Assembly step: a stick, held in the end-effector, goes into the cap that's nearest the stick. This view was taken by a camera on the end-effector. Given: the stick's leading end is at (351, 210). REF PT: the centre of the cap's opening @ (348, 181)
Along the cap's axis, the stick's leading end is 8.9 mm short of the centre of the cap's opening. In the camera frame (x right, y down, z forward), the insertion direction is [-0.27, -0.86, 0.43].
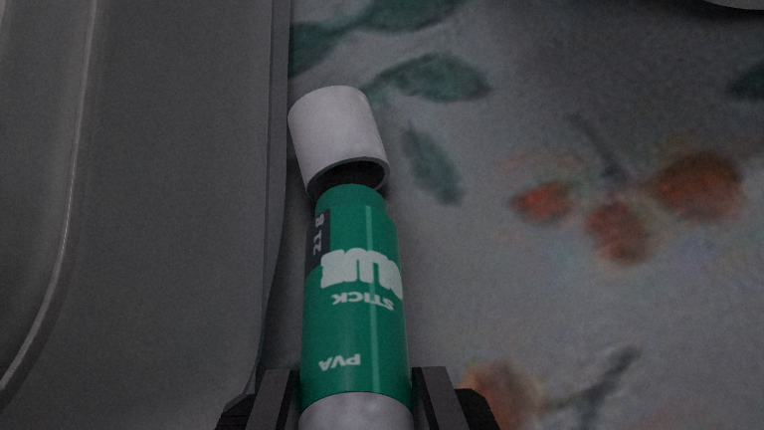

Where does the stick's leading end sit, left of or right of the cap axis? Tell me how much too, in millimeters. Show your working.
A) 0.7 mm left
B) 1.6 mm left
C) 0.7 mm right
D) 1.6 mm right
Leading end at (351, 210), cap at (348, 181)
Gap along the axis ≈ 8.9 mm
Pushed straight in, it lands at (343, 182)
Its miss has a component of 5.8 px left
Scale that way ≈ 3.62 px/mm
Offset = 5.8 / 3.62 = 1.6 mm
Answer: B

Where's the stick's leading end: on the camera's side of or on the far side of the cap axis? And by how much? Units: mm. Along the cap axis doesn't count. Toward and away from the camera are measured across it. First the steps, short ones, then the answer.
Leading end at (351, 210), cap at (348, 181)
Gap along the axis ≈ 8.9 mm
Pushed straight in, it lands at (343, 182)
Its miss has a component of 0.8 px towards the camera
Scale that way ≈ 1.76 px/mm
Offset = 0.8 / 1.76 = 0.5 mm
Answer: 0.5 mm to the camera's side

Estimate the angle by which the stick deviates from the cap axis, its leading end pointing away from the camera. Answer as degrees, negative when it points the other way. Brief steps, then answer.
If it were straight, the stick would be seen about 63° from end-on
It's seen about 43° from end-on
Its rear end leans 63 - 43 = 20° towards the camera, so its leading end points away from the camera
Answer: 20

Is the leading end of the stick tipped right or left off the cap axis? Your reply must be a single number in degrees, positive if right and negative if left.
10

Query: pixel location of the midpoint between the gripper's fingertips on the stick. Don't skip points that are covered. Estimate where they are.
(356, 426)

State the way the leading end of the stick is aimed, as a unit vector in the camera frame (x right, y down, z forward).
[-0.04, -0.69, 0.72]

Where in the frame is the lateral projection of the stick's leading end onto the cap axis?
(357, 209)

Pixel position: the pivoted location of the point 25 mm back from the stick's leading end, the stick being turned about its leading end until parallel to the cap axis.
(375, 293)

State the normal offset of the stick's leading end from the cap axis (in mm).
1.7
